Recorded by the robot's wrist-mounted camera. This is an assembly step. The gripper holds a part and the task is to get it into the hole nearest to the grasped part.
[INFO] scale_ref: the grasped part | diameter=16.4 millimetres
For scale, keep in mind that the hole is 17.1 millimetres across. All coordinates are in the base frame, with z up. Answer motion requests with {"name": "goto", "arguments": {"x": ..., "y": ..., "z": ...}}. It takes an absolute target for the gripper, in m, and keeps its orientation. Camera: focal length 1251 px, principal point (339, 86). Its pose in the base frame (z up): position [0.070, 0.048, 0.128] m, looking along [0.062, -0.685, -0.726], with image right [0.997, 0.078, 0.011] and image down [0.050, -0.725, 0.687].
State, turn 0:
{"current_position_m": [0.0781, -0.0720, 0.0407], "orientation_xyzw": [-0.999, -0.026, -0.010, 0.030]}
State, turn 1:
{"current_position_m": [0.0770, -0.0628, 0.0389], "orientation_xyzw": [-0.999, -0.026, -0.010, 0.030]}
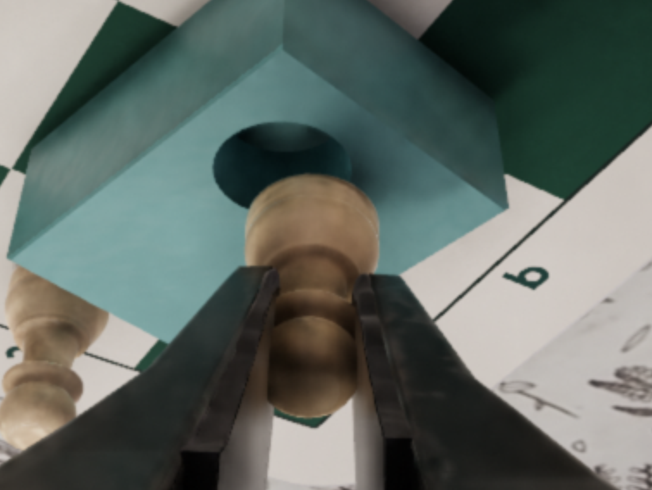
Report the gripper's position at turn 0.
[0.0781, -0.0720, 0.0407]

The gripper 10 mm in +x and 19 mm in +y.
{"name": "goto", "arguments": {"x": 0.0870, "y": -0.0438, "z": 0.0389}}
